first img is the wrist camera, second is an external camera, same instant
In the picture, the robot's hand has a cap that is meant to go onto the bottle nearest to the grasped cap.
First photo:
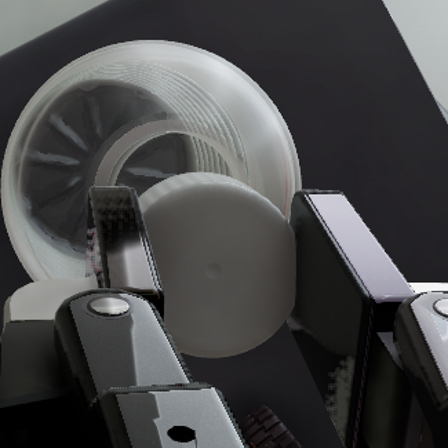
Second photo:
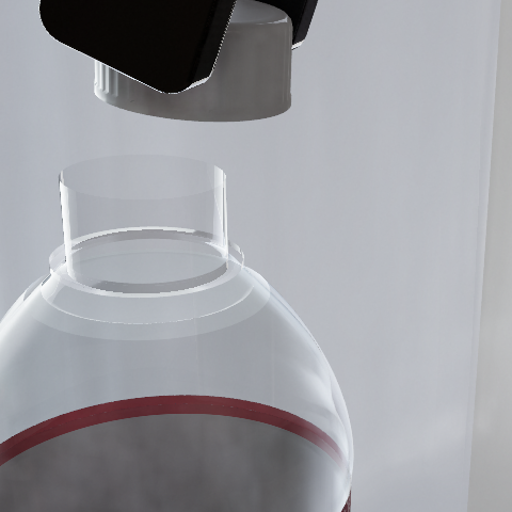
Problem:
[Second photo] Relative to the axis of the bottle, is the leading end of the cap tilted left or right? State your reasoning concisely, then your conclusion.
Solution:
Leading end at (195, 95)
10 mm back along its center line: (195, 26)
If it were straight, that would be at (193, 25)
The difference has a component of 2.6 px right
At about 7.35 px/mm, that's 2.6 / 7.35 = 0.4 mm
Its tail end leans asin(0.4 / 10) = 2° that way, so its leading end points left
Answer: left

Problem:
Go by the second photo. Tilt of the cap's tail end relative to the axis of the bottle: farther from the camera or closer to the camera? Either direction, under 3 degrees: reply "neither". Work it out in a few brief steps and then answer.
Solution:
Leading end at (195, 95)
10 mm back along its center line: (195, 26)
If it were straight, that would be at (193, 25)
The difference has a component of 0.3 px closer to the camera
At about 1.27 px/mm, that's 0.3 / 1.27 = 0.2 mm
Its tail end leans asin(0.2 / 10) = 1° that way, so its leading end points farther from the camera
Answer: neither

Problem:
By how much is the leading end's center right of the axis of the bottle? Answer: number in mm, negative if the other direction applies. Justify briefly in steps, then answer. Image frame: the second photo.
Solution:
Leading end at (195, 95), bottle at (148, 254)
Gap along the axis ≈ 25.8 mm
Pushed straight on, it lands at (200, 260)
Its miss has a component of 51.2 px right
Scale that way ≈ 6.75 px/mm
Offset = 51.2 / 6.75 = 7.6 mm
Answer: 7.6

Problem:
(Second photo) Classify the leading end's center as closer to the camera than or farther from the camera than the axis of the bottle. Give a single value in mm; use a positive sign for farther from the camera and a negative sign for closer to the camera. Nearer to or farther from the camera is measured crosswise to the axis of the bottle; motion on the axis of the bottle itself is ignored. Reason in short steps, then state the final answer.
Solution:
Leading end at (195, 95), bottle at (148, 254)
Gap along the axis ≈ 25.8 mm
Pushed straight on, it lands at (200, 260)
Its miss has a component of 6.7 px closer to the camera
Scale that way ≈ 2.29 px/mm
Offset = 6.7 / 2.29 = 2.9 mm
Answer: -2.9
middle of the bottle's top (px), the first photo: (171, 197)
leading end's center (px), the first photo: (199, 257)
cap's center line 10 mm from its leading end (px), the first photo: (210, 267)
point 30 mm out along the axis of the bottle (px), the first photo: (197, 209)
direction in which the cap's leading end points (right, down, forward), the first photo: [0.05, -0.06, 1.00]
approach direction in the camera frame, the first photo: [0.04, -0.02, 1.00]
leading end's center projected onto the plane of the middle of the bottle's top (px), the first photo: (177, 240)

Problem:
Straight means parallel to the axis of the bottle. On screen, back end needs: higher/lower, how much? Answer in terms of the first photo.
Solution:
Higher, 2°
